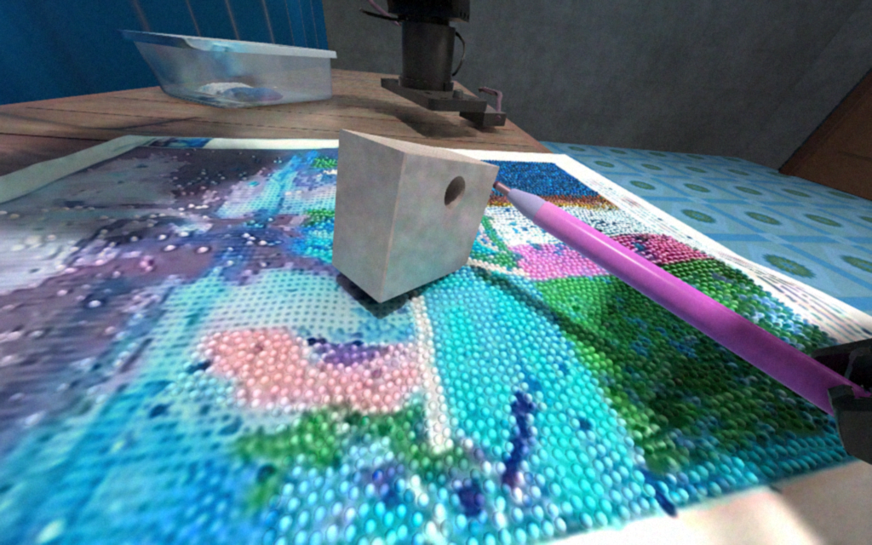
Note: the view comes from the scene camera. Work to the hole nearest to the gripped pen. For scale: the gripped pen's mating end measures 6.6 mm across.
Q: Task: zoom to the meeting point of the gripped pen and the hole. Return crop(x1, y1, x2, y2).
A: crop(370, 100, 590, 320)
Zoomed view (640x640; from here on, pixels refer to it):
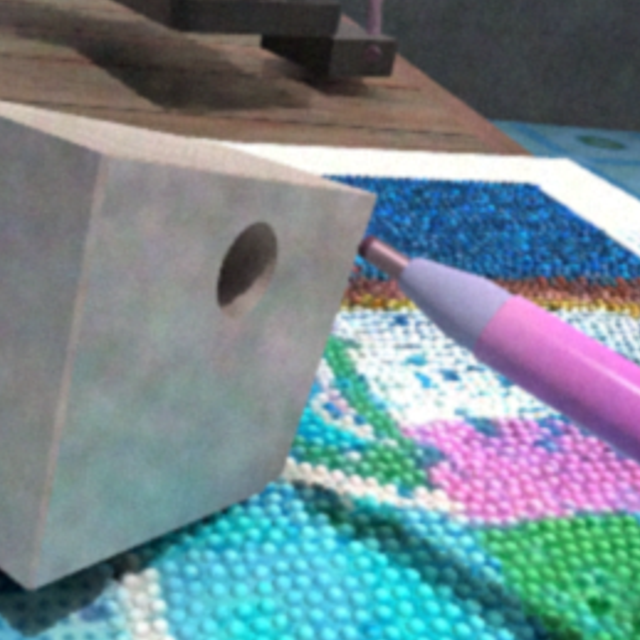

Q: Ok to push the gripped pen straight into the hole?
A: No. Swing the gripped pen's rear end 10° up in the image and 4° towards the camera, pivoting on its leading end. Move the gripped pen 0.0067 m down in the image and 0.0086 m towards the camera. Then guide it straight in.

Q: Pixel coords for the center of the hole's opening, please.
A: (248, 271)

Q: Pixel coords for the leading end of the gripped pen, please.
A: (363, 244)

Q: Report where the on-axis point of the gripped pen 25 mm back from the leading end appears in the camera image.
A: (570, 373)

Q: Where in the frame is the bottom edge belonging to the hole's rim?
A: (230, 318)

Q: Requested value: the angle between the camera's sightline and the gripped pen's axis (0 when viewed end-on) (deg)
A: 69°

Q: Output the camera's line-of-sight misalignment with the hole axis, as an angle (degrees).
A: 58°

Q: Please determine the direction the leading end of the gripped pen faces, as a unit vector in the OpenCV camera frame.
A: [-0.72, -0.61, 0.34]

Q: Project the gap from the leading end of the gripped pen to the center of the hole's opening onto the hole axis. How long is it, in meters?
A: 0.0071 m

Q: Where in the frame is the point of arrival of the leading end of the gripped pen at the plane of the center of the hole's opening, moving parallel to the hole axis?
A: (309, 224)
